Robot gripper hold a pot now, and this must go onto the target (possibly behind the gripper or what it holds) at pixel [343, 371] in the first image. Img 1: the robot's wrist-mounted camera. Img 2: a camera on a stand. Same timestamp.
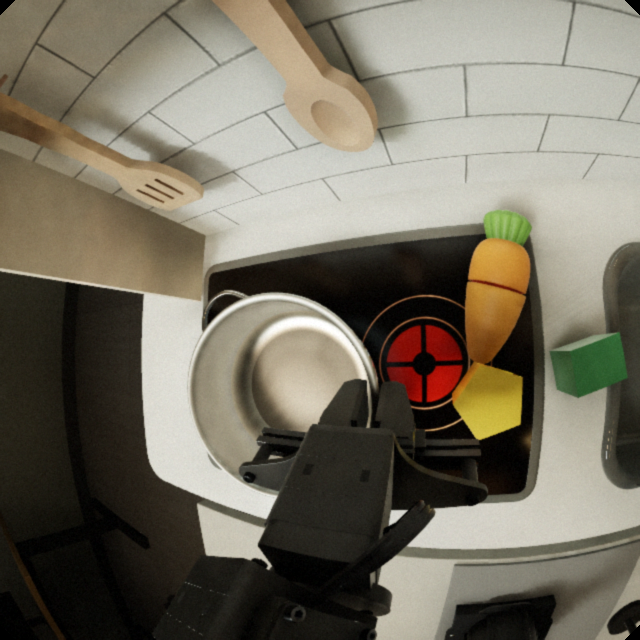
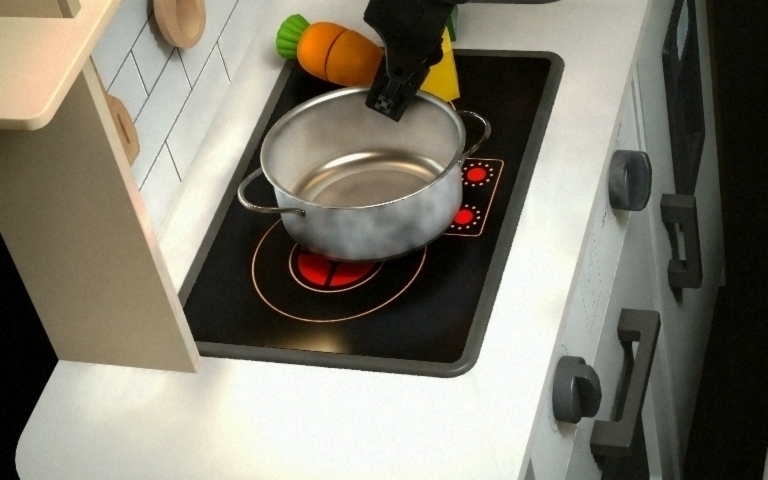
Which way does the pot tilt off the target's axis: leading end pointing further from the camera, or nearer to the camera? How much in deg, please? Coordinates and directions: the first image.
6 degrees further

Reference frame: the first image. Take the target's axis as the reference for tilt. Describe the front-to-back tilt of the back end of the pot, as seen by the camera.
Leaning toward the camera

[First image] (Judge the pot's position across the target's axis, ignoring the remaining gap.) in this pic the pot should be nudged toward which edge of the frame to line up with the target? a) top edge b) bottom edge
a

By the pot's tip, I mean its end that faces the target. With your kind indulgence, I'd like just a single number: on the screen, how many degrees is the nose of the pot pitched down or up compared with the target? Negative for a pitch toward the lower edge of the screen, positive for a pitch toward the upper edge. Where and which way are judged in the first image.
+4°

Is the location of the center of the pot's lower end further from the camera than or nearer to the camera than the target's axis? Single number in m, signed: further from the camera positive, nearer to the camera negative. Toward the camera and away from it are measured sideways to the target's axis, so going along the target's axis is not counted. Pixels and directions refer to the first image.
0.029
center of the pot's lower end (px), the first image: [302, 388]
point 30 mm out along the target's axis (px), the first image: [327, 375]
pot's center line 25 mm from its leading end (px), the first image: [288, 394]
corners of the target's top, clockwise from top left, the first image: [208, 273], [519, 230], [525, 493], [212, 461]
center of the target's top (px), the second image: [371, 190]
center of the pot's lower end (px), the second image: [373, 211]
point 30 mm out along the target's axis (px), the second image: [361, 156]
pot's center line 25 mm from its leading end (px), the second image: [368, 179]
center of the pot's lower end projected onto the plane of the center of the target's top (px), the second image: [376, 223]
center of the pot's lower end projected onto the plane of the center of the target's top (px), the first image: [308, 386]

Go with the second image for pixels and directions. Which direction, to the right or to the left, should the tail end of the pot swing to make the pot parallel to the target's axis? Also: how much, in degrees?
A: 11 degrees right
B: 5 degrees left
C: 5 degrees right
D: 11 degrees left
B

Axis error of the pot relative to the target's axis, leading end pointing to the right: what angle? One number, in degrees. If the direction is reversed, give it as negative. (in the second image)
-5

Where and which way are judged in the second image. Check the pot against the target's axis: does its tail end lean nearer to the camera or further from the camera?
further
